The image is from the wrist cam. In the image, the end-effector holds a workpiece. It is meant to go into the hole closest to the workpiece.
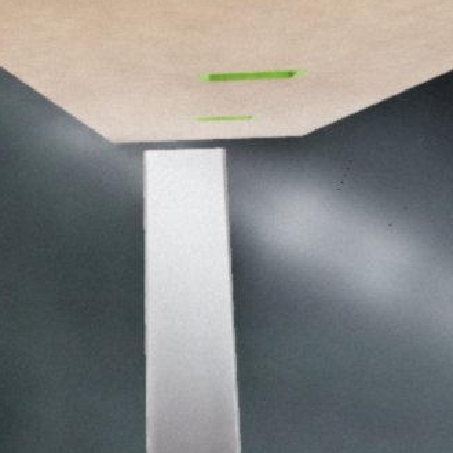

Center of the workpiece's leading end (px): (184, 150)
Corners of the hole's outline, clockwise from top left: (209, 74), (299, 70), (291, 78), (207, 81)
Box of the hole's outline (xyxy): [207, 70, 299, 81]
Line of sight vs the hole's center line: 77°
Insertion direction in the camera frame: [-0.03, -1.00, 0.07]
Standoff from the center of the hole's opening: 9 mm
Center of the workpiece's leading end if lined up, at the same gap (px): (255, 152)
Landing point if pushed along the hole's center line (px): (181, 65)
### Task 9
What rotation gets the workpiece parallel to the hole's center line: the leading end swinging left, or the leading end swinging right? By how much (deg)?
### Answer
1° left
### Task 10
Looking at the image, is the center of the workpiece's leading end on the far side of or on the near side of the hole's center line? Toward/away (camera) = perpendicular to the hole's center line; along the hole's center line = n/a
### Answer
Near side
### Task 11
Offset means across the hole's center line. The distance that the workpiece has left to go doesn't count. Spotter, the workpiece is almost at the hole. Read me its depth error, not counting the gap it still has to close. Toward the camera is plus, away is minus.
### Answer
+7 mm
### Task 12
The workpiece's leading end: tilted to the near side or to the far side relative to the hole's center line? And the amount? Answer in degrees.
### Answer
3° to the far side
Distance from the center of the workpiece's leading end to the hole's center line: 10 mm
